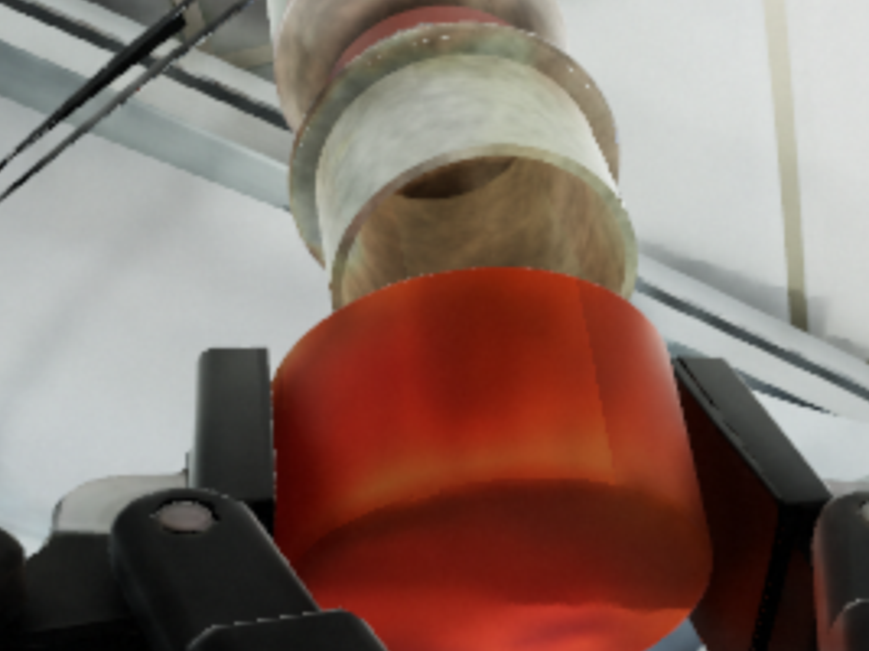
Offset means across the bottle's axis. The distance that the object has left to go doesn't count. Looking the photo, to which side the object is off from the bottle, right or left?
Left
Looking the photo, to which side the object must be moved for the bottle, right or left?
Right
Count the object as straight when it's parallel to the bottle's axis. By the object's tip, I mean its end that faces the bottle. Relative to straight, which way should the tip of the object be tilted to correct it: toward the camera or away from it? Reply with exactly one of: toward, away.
away
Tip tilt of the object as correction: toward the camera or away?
As correction, the tip should be tilted 13° away from the camera.
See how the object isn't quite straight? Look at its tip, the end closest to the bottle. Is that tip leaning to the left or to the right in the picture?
Right
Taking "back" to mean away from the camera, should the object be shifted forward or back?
back
